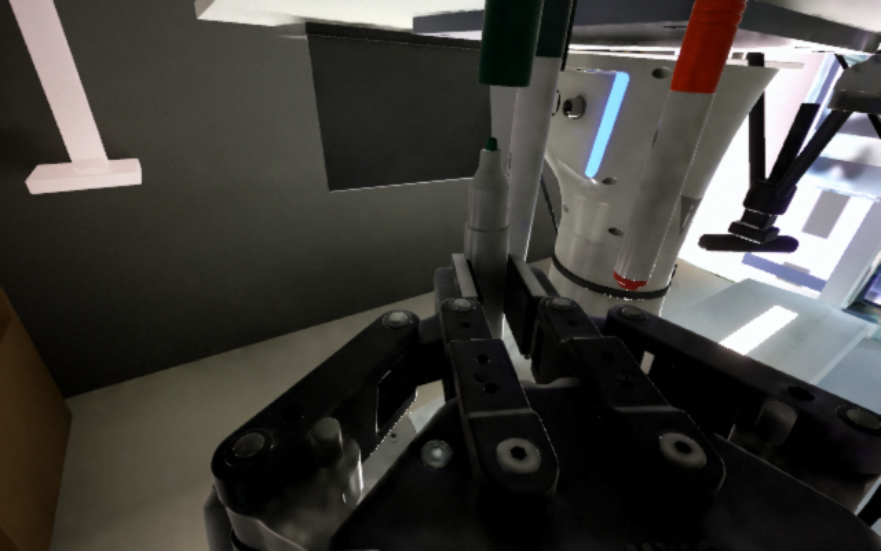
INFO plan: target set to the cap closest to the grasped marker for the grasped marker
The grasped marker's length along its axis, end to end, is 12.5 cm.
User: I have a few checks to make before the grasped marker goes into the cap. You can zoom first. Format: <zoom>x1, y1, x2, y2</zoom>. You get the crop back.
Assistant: <zoom>390, 40, 560, 210</zoom>
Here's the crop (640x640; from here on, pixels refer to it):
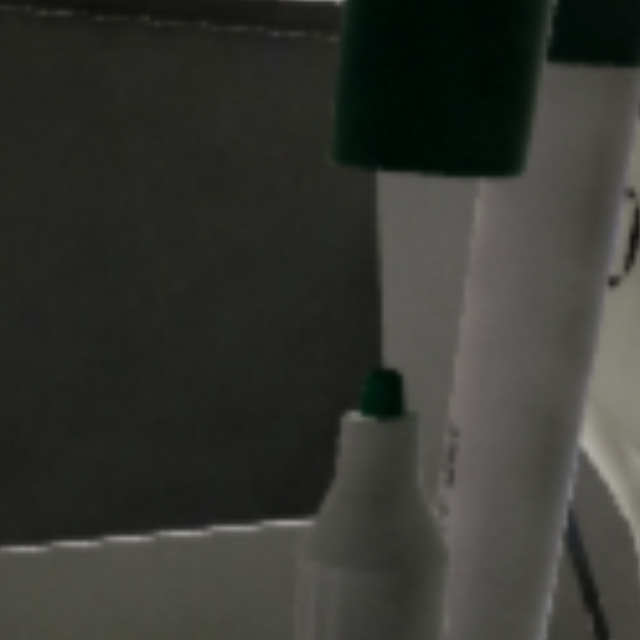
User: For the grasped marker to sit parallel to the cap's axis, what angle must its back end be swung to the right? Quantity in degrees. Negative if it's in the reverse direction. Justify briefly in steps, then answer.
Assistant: Leading end at (384, 368)
20 mm back along its center line: (373, 592)
If it were straight, that would be at (360, 591)
The difference has a component of 13.0 px to the right
At about 10.69 px/mm, that's 13.0 / 10.69 = 1.2 mm
Its back end leans asin(1.2 / 20) = 3° that way, so its leading end points to the left
Answer: -3
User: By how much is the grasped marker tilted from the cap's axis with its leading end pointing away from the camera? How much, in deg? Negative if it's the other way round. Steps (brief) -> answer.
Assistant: Leading end at (384, 368)
20 mm back along its center line: (373, 592)
If it were straight, that would be at (360, 591)
The difference has a component of 0.7 px nearer to the camera
At about 3.22 px/mm, that's 0.7 / 3.22 = 0.2 mm
Its back end leans asin(0.2 / 20) = 1° that way, so its leading end points further from the camera
Answer: 1
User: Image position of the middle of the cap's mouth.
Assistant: (426, 168)
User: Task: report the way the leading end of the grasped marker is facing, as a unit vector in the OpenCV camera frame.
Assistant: [-0.01, -0.89, -0.46]
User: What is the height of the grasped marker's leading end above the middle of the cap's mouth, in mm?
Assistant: 16.0
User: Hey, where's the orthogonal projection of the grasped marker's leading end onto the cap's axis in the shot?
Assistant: (402, 375)
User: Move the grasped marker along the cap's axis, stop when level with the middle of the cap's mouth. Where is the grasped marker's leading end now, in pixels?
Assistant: (406, 165)
